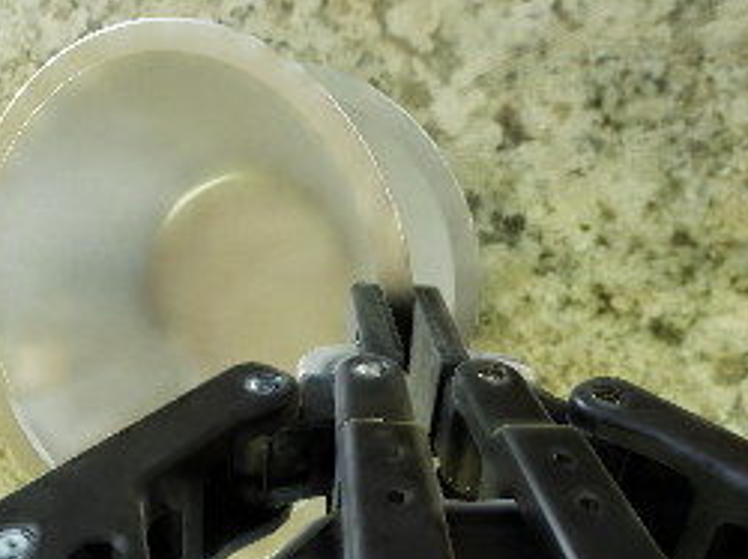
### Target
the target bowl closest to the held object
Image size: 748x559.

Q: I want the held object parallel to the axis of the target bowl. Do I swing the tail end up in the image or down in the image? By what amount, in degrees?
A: 0.1° up
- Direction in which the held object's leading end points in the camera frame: [0.44, -0.13, 0.89]
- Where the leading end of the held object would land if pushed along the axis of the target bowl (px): [257, 290]
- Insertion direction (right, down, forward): [0.30, -0.11, 0.95]
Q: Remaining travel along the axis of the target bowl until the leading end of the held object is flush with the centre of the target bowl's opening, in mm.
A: Hard to tell at this size: roughly 0 to 26 mm. A closer look would help.
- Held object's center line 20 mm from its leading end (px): [213, 297]
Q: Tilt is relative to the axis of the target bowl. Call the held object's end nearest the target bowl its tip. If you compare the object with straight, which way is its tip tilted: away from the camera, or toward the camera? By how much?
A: Toward the camera, 9.2 degrees
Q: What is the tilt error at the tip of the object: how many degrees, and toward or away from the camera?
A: 9.2° toward the camera
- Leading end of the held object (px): [249, 291]
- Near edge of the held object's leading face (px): [358, 275]
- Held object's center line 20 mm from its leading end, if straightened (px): [223, 295]
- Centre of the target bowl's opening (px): [255, 285]
